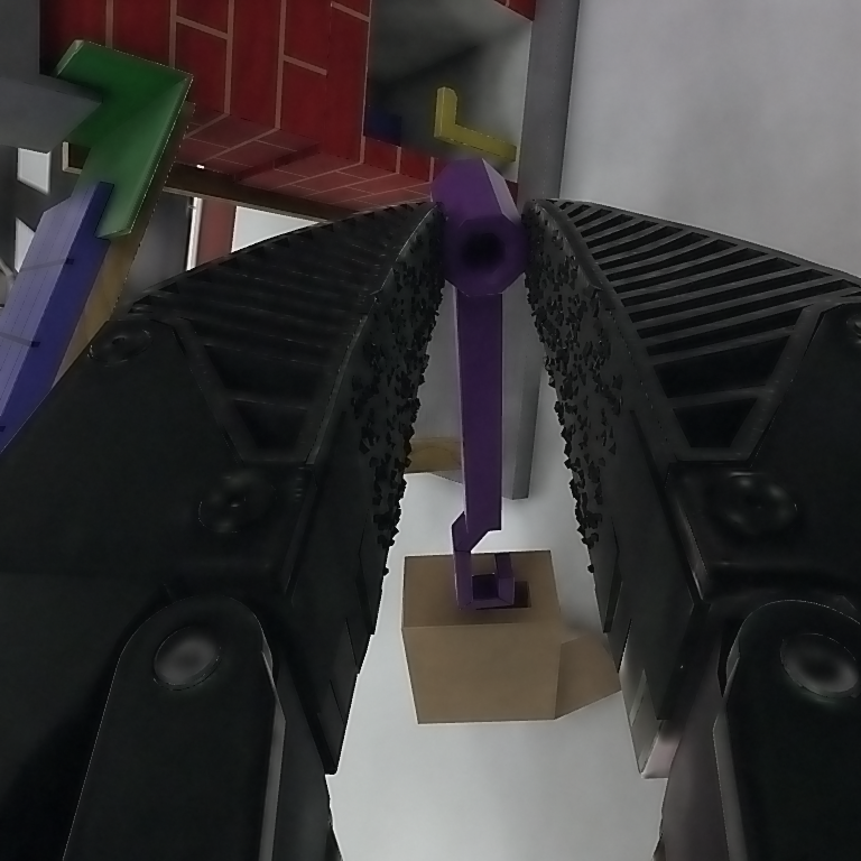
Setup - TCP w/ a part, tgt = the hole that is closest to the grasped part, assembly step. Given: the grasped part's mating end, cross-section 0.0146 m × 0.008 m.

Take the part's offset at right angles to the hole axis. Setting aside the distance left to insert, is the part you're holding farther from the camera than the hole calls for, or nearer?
Nearer

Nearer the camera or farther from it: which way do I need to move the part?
Farther from it.

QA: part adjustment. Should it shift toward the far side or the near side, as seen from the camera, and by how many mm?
Far side, 10.4 mm

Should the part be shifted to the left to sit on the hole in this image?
No

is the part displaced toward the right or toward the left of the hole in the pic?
toward the left

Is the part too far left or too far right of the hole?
left

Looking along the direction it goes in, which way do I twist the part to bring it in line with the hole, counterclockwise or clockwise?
Twist it 4° clockwise.

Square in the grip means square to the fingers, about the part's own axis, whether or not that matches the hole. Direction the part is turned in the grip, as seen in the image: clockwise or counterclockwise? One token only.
counterclockwise
